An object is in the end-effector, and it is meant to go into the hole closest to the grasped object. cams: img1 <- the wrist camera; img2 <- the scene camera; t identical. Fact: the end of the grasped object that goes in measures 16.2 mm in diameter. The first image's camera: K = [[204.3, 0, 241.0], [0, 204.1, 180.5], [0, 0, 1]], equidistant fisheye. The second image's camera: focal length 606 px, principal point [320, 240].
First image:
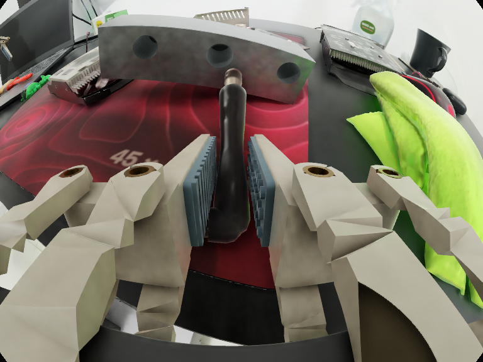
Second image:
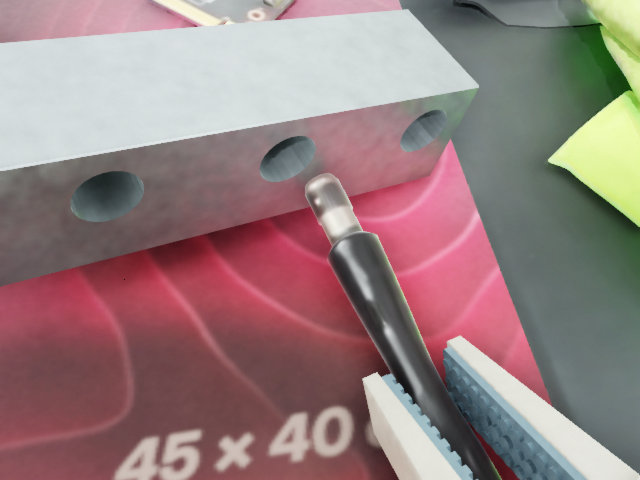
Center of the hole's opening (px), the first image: [219, 56]
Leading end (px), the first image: [233, 73]
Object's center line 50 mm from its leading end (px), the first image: [231, 126]
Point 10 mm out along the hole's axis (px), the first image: [219, 61]
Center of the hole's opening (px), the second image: [288, 159]
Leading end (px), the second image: [319, 182]
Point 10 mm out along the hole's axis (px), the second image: [304, 184]
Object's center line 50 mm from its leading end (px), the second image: [392, 330]
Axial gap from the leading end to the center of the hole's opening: 2.7 mm
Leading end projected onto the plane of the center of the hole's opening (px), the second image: [314, 175]
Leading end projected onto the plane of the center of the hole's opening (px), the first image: [233, 72]
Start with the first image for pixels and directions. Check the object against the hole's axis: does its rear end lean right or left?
Left
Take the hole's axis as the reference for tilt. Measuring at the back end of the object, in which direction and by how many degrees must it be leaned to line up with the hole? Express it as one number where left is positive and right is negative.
-5°
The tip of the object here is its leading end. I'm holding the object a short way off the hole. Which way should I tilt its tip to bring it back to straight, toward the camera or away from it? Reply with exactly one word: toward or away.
away
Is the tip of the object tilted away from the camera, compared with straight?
No
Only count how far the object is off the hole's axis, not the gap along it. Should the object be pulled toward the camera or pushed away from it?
pulled
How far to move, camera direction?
13.0 mm toward the camera.
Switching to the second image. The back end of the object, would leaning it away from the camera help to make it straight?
No
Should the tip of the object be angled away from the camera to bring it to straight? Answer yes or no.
yes
